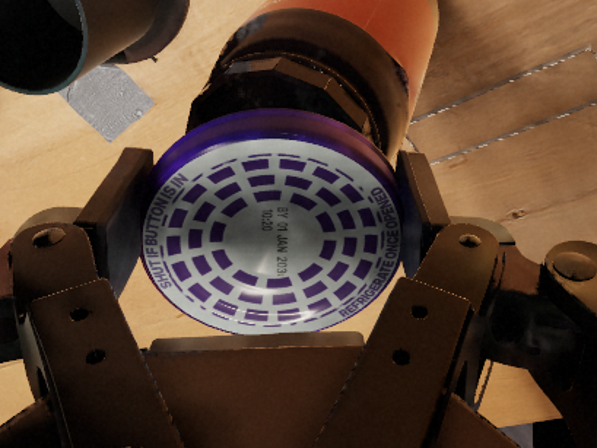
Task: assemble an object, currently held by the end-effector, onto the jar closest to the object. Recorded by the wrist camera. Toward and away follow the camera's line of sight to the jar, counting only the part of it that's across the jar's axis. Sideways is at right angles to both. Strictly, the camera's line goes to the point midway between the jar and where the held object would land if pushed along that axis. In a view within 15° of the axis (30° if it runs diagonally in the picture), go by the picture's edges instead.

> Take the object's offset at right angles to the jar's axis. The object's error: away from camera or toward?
Toward the camera.
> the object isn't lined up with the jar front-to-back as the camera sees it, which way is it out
forward, toward the camera
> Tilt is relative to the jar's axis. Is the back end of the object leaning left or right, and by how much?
Right, 17°
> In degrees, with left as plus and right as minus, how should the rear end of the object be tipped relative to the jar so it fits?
+17°
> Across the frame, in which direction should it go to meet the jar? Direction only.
left
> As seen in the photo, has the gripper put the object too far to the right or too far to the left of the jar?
It has put it too far to the right.
